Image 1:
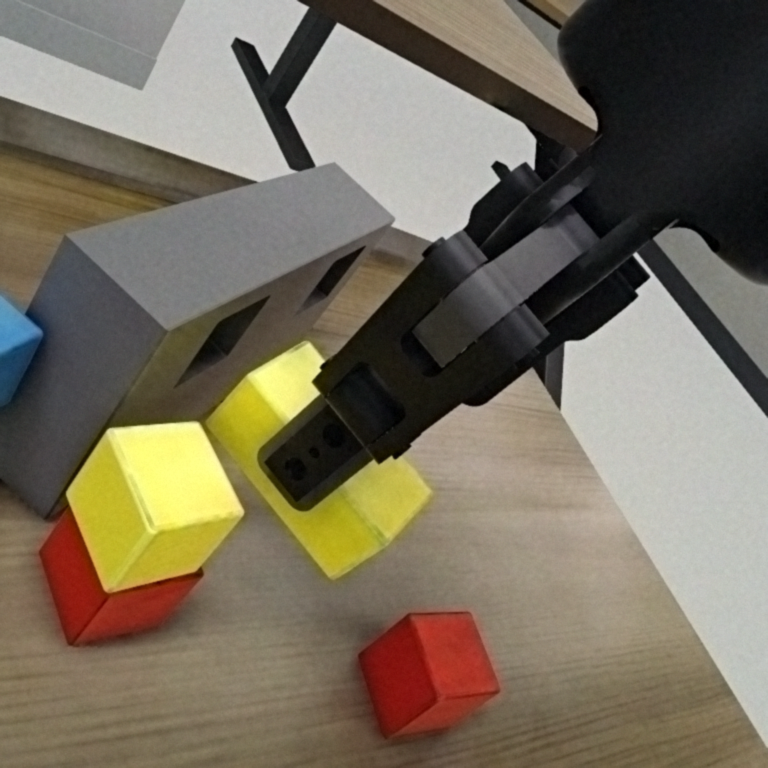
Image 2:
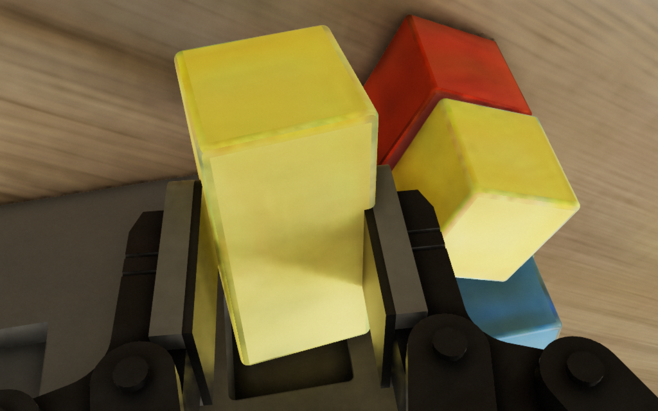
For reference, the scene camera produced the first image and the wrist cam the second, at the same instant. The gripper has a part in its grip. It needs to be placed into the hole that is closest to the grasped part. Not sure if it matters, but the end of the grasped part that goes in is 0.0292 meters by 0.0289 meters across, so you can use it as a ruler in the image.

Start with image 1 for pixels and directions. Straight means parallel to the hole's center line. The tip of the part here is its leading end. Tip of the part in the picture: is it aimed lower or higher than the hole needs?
higher
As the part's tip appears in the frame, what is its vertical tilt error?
Tip tilted up
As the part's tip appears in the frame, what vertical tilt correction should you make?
Tip tilted down
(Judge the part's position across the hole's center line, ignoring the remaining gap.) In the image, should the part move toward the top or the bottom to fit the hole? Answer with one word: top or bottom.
top
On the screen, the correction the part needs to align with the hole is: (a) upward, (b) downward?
(a) upward
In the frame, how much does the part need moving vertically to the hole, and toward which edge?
1.8 mm, toward the top edge
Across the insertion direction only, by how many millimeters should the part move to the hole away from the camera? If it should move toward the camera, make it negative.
+2.9 mm
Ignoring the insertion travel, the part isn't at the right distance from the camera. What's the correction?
Move it farther from the camera.
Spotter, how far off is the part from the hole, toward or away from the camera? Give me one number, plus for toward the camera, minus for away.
+2.9 mm
